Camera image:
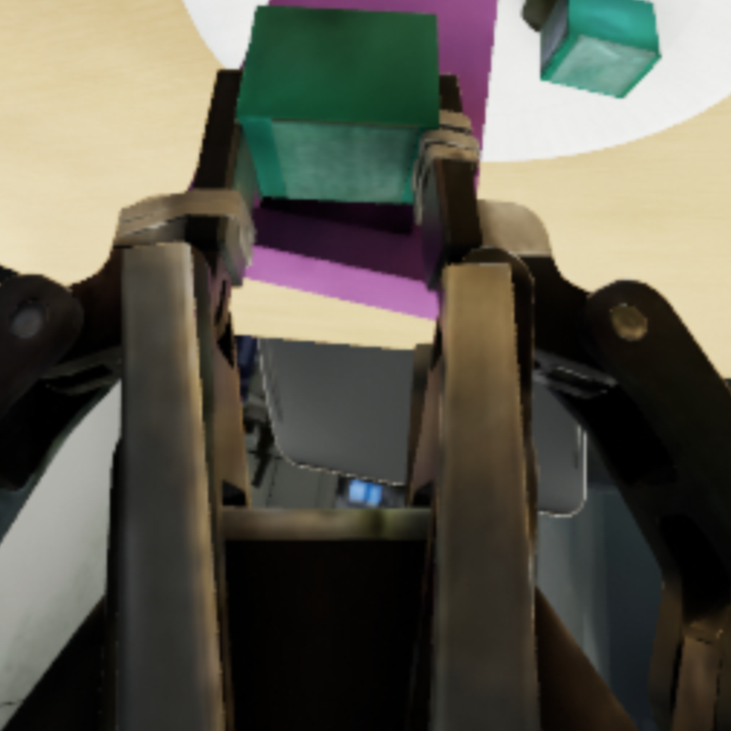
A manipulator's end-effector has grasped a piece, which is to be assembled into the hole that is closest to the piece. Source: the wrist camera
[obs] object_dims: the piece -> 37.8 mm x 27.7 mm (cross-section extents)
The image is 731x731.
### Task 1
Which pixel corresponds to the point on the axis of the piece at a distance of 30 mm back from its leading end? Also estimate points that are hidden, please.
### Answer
[341, 87]

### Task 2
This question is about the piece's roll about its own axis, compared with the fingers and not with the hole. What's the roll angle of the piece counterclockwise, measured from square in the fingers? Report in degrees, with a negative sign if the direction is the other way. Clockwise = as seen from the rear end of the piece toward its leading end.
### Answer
-2.2

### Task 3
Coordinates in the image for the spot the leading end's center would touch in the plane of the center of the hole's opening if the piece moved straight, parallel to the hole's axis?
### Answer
[341, 158]

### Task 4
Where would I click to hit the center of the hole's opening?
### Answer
[340, 164]

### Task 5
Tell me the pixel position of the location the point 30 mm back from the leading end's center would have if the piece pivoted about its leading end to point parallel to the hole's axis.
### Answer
[339, 79]

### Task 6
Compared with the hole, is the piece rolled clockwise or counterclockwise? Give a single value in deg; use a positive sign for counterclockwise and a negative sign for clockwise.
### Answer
9.9

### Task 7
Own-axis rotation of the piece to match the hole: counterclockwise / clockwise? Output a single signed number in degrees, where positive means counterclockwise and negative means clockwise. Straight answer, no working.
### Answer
-9.9

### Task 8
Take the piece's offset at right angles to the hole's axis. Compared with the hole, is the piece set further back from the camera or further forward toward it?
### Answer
Further back

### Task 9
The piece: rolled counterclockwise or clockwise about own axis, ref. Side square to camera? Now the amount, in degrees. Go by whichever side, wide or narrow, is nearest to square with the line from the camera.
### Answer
Clockwise, 3.4°

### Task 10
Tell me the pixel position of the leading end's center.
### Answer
[341, 152]

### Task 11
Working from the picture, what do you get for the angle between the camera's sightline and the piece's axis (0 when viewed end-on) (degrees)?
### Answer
26.1°

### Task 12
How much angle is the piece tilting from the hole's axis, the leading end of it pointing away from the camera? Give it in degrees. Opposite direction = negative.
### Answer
3.8

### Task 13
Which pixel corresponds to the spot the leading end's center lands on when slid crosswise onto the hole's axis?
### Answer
[340, 158]

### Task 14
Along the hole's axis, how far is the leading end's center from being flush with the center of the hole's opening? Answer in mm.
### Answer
3.4 mm
